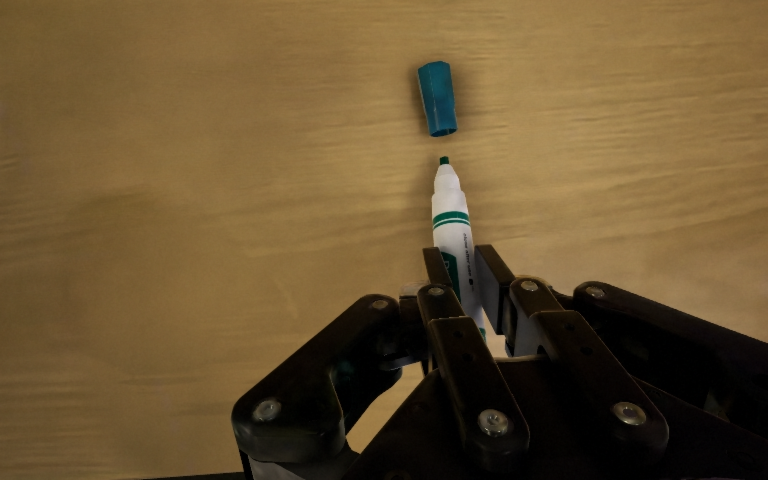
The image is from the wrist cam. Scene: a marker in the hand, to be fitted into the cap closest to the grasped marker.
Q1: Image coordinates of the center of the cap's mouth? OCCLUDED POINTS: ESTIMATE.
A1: (443, 132)
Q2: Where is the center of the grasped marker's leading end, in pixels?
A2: (444, 156)
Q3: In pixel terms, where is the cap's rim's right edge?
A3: (456, 129)
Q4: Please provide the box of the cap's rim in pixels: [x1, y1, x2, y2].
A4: [431, 128, 456, 136]
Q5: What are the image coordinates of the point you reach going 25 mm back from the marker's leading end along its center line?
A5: (449, 198)
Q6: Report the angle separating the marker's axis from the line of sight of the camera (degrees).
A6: 54
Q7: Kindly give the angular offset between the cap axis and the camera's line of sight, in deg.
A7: 76
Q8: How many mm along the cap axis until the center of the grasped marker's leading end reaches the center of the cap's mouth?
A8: 12 mm
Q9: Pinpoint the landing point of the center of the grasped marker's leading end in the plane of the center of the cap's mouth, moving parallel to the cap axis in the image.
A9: (440, 133)
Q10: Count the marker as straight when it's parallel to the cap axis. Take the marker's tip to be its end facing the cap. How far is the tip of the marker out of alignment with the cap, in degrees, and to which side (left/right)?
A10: 3 degrees, right
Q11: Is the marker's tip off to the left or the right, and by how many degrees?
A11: The right, 3°
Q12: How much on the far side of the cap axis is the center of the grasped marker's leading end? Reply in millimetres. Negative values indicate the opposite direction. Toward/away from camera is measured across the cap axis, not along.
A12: 0
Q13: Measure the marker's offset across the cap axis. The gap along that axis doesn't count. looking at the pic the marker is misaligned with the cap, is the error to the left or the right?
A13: to the left
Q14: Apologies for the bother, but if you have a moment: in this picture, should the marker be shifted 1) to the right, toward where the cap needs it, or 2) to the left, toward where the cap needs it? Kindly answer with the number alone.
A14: 1
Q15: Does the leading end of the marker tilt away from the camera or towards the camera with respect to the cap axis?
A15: away
